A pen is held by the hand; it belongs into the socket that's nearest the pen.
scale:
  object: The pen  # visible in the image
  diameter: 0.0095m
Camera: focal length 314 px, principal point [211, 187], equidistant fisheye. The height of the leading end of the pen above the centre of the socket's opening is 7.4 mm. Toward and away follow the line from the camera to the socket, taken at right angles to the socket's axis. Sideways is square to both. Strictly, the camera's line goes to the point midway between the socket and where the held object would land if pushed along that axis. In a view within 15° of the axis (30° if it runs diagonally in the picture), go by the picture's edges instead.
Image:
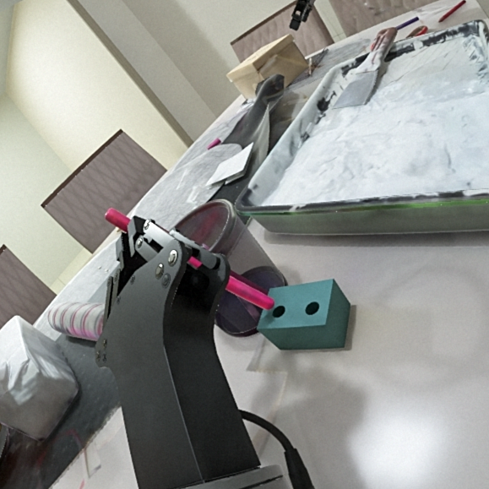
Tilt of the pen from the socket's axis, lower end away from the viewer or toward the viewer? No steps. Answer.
Toward
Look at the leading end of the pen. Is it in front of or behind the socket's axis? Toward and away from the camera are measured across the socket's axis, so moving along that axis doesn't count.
Behind
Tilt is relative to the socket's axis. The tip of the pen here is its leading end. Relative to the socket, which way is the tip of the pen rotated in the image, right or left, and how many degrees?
Right, 16.1 degrees
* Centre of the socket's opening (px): [278, 311]
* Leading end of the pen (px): [271, 305]
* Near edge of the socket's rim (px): [282, 315]
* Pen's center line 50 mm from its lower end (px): [215, 276]
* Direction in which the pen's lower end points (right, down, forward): [0.82, 0.53, 0.23]
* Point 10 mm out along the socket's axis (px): [272, 304]
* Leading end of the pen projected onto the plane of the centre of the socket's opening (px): [276, 310]
